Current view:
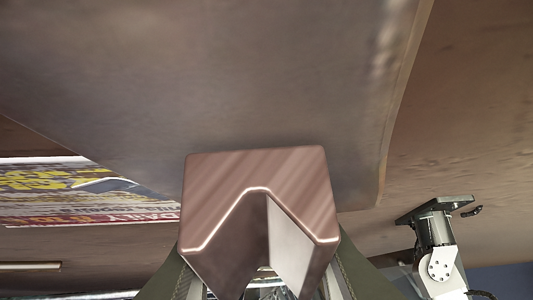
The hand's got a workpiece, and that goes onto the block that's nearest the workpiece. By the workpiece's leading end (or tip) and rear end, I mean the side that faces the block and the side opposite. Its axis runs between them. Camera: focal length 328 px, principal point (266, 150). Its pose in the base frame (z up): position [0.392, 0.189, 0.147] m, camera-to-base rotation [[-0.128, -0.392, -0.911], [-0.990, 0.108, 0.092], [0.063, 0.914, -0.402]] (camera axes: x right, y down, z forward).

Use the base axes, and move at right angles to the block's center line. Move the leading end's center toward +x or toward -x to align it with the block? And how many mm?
+x, 8.5 mm
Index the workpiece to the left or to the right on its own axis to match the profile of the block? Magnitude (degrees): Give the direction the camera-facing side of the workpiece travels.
Left, 12°
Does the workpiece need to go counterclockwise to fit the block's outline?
Yes
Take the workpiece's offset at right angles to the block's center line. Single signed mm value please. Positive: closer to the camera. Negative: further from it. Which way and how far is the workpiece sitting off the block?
-8.8
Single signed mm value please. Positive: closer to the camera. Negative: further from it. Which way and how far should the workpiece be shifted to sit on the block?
8.8
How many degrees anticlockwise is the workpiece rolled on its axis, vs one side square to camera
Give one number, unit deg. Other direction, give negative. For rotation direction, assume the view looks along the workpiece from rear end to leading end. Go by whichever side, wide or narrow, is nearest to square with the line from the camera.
1
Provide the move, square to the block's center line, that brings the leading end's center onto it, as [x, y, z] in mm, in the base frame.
[8.5, -2.7, 0.0]
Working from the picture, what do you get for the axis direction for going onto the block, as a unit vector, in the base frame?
[0.00, 0.00, -1.00]
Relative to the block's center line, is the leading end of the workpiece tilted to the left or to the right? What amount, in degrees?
0°
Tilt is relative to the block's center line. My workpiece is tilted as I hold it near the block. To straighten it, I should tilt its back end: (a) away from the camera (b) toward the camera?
a
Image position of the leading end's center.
(259, 203)
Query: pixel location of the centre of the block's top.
(261, 172)
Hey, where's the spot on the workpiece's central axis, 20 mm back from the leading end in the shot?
(262, 243)
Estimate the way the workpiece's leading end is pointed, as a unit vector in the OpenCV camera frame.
[-0.06, -0.83, 0.56]
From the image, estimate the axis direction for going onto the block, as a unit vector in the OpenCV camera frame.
[-0.06, -0.91, 0.40]
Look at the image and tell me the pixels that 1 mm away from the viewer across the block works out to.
0.7
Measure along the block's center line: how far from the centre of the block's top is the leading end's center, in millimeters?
13.0 mm
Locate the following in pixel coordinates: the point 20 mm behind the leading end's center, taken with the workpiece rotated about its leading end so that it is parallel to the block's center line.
(262, 244)
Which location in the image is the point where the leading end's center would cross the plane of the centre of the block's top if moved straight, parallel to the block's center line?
(258, 178)
